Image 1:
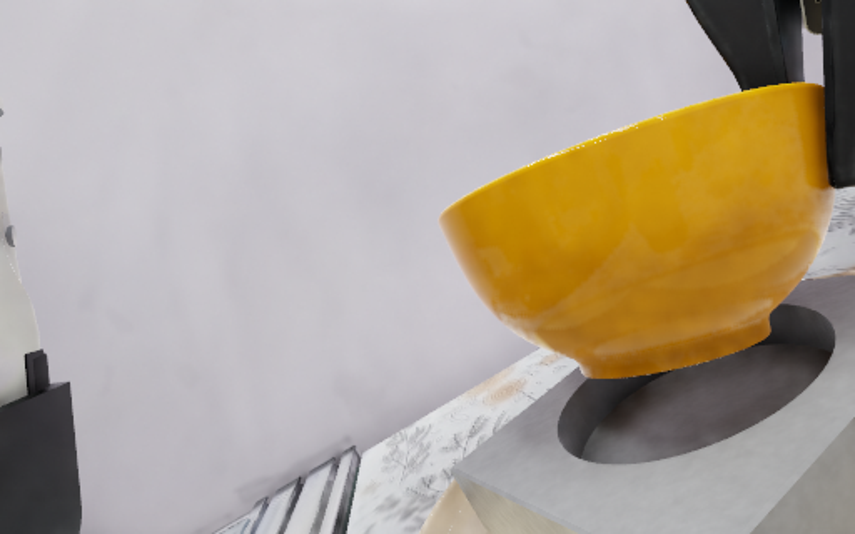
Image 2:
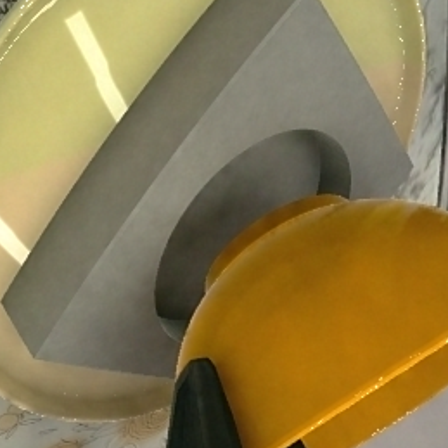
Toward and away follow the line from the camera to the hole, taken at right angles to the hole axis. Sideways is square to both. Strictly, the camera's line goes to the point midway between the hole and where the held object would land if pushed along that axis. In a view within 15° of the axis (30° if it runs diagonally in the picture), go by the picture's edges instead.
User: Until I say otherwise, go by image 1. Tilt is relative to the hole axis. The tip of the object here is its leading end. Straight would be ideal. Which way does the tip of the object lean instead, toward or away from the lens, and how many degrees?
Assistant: Toward the lens, 12°
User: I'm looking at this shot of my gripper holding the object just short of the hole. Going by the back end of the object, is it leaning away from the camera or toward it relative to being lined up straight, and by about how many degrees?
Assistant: Away from the camera, 12°
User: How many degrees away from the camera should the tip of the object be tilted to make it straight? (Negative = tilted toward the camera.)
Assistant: 12°
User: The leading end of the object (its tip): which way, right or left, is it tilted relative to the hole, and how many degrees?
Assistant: Left, 11°
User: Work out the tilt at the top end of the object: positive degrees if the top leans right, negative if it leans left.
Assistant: +11°
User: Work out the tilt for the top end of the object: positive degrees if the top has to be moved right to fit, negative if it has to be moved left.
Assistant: -11°
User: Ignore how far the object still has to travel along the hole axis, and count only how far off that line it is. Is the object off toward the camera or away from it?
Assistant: toward
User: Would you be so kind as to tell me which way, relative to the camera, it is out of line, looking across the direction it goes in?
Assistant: Toward the camera
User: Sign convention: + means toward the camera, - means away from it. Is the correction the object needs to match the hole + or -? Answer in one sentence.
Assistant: The correction is -.
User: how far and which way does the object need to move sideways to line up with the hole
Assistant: 1.0 mm left
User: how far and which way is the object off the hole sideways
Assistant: 1.0 mm right
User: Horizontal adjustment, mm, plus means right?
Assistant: -1.0 mm
